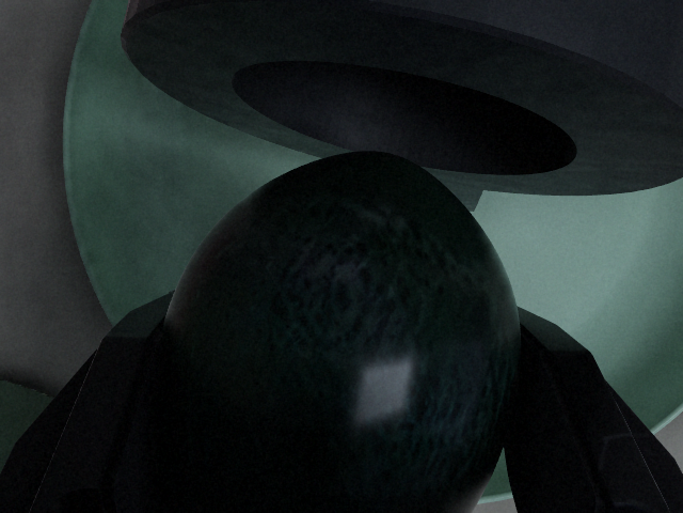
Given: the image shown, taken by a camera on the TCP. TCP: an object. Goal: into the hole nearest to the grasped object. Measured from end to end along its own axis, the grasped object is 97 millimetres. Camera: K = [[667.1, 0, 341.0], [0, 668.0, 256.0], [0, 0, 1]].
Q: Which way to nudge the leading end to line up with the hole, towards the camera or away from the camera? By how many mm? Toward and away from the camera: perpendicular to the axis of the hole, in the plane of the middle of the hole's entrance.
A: away, 9 mm

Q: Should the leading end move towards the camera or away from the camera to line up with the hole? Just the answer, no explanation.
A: away

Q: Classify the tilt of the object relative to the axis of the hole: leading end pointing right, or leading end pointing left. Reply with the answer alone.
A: right

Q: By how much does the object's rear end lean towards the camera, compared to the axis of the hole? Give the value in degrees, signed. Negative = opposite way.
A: -11

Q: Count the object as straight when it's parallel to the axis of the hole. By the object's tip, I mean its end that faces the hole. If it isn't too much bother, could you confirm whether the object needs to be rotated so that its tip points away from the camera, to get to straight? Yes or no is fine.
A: Yes
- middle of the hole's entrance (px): (400, 128)
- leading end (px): (390, 153)
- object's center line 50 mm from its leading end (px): (317, 446)
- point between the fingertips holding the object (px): (334, 321)
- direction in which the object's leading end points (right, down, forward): [0.24, -0.96, -0.15]
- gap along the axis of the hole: 6 mm
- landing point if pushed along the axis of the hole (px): (399, 113)
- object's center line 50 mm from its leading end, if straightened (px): (322, 469)
